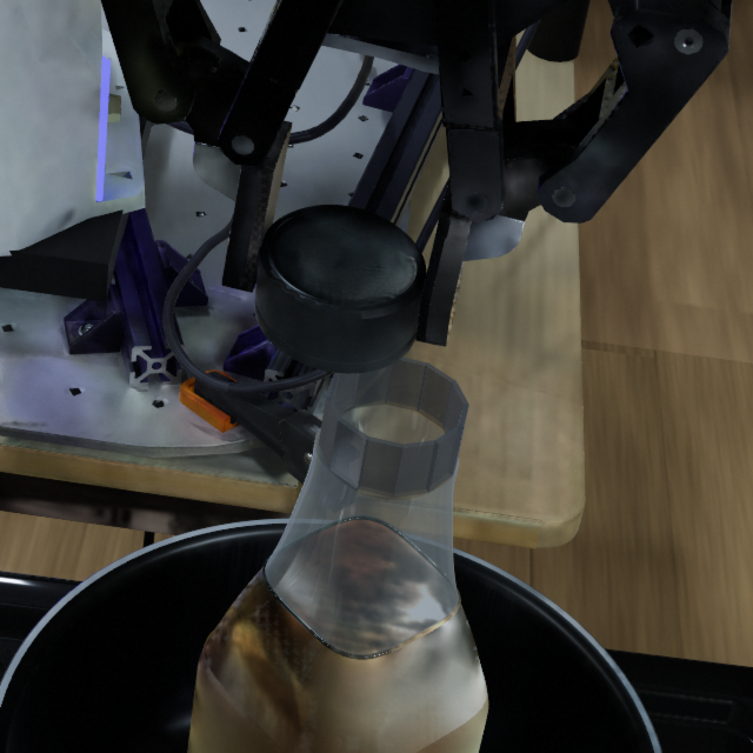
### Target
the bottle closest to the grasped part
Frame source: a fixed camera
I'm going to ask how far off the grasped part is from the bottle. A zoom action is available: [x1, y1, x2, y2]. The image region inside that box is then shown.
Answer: [140, 150, 560, 570]
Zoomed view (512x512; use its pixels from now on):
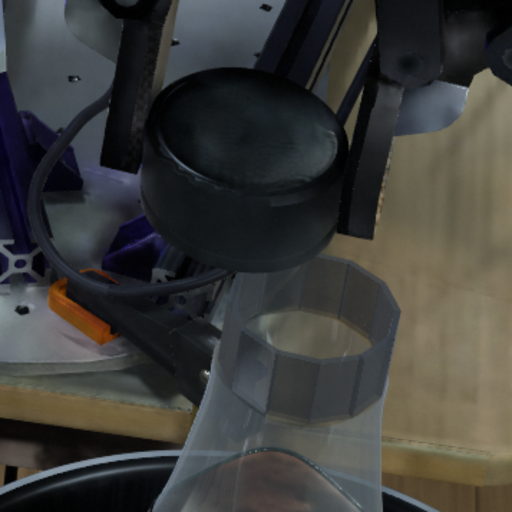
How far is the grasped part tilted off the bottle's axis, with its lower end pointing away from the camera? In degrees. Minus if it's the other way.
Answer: 4
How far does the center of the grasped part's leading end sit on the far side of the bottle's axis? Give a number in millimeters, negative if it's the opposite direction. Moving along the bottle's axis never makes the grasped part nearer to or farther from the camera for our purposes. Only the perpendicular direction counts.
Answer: 5
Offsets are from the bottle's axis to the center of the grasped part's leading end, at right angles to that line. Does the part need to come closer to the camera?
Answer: Yes.
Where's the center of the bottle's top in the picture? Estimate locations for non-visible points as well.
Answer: (314, 305)
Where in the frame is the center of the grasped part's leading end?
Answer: (238, 204)
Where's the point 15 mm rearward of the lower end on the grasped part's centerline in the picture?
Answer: (247, 146)
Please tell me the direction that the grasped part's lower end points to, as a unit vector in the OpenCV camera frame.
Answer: [-0.13, 0.72, 0.68]
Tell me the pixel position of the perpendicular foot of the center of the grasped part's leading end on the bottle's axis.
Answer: (326, 235)
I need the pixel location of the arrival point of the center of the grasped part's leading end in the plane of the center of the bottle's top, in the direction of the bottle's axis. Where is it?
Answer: (228, 275)
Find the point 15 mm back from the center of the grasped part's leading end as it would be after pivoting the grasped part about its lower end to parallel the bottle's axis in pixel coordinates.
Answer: (248, 143)
